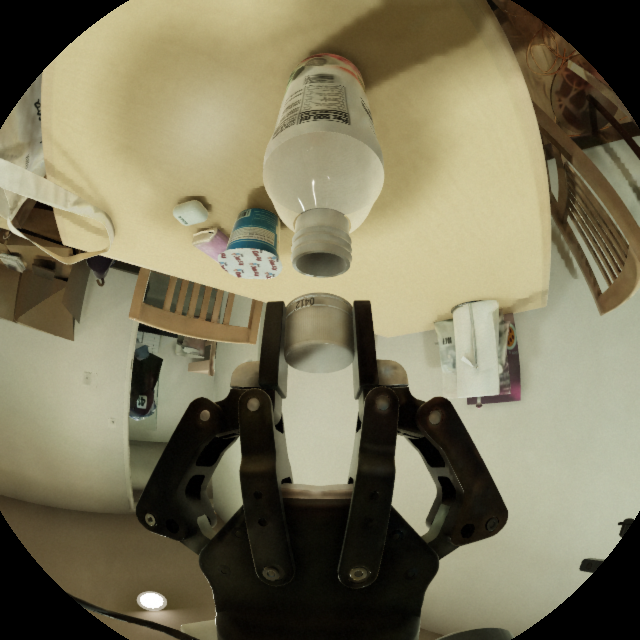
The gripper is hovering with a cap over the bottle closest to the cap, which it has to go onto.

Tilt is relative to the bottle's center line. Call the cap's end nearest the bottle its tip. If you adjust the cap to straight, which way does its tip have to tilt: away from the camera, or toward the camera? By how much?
Toward the camera, 19 degrees

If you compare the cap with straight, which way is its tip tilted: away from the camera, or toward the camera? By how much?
Away from the camera, 19 degrees

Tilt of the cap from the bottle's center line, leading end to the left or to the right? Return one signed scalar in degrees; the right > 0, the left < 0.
-1

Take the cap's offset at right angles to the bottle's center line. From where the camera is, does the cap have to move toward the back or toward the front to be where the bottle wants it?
front

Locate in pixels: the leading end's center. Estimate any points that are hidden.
[319, 314]

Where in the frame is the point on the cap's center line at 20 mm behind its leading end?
[319, 353]

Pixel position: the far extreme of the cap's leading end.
[319, 333]

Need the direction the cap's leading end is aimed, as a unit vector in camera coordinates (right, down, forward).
[0.00, -0.82, 0.57]

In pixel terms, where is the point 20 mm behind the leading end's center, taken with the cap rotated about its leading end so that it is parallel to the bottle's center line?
[318, 358]

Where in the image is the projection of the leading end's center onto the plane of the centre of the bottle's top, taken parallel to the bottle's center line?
[320, 280]
